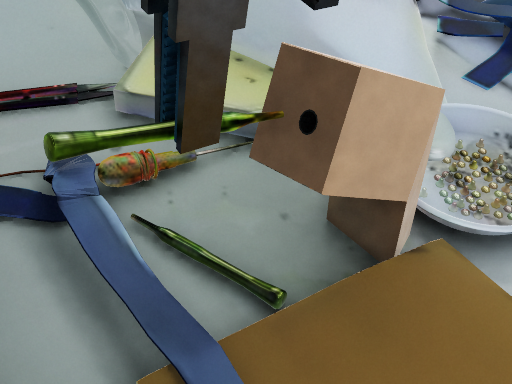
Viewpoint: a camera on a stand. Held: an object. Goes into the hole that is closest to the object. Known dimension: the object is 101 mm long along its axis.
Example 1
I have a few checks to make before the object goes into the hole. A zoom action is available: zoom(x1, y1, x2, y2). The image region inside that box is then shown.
zoom(230, 60, 340, 170)
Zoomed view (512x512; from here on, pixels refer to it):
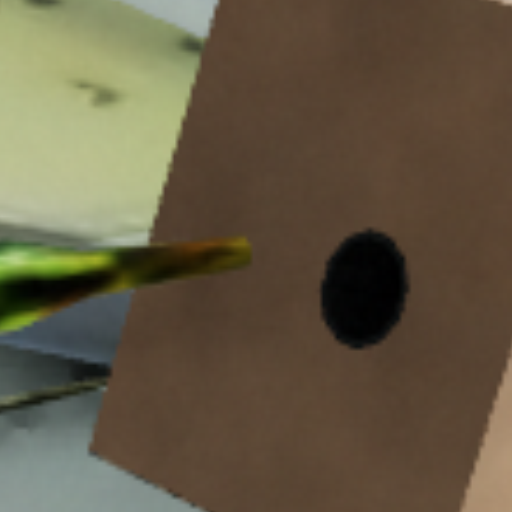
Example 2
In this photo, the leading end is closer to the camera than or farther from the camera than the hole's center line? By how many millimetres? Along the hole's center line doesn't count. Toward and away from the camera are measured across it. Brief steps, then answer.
Leading end at (240, 252), hole at (363, 289)
Gap along the axis ≈ 14.2 mm
Pushed straight in, it lands at (348, 271)
Its miss has a component of 18.7 px farther from the camera
Scale that way ≈ 7.71 px/mm
Offset = 18.7 / 7.71 = 2.4 mm
Answer: 2.4 mm farther
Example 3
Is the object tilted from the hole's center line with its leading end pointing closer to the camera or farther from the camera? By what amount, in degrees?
7° closer
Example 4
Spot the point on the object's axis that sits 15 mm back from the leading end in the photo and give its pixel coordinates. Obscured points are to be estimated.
(105, 271)
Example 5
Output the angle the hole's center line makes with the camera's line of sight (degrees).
44
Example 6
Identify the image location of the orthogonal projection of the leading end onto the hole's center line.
(256, 270)
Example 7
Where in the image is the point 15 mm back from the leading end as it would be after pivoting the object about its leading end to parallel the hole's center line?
(120, 230)
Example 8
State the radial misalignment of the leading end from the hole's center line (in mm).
2.8
